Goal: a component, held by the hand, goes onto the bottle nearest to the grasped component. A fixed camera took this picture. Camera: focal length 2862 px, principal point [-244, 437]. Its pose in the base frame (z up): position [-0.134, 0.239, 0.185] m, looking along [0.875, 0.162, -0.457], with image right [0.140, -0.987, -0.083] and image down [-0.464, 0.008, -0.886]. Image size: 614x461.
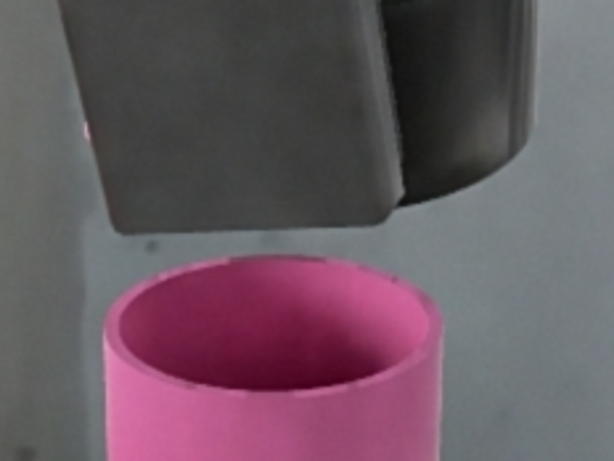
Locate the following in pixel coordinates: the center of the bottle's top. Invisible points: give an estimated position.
[271, 322]
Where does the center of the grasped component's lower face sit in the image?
[307, 120]
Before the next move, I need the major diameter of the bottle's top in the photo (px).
340 px
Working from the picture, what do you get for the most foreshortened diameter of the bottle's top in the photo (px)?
144 px
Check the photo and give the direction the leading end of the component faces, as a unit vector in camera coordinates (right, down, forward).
[0.10, 0.86, 0.50]
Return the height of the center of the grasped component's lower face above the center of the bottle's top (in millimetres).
18.5 mm
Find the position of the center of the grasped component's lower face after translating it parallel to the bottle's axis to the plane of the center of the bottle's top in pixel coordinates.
[306, 328]
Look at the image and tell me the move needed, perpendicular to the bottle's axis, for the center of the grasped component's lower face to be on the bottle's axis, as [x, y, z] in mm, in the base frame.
[1.3, 2.8, 0.0]
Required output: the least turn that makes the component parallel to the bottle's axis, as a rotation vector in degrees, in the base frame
[1, 3, 0]
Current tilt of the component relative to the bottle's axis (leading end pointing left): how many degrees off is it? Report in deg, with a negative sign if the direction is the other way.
-1
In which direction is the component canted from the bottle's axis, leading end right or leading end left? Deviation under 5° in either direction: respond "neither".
neither
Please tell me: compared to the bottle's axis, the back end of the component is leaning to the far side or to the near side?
Near side
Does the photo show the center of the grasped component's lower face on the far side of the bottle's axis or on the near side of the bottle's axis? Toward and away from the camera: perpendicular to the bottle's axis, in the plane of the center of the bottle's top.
Near side
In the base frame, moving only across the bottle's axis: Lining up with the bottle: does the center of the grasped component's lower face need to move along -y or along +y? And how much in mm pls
+y, 2.8 mm
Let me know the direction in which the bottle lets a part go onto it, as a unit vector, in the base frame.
[0.00, 0.00, -1.00]
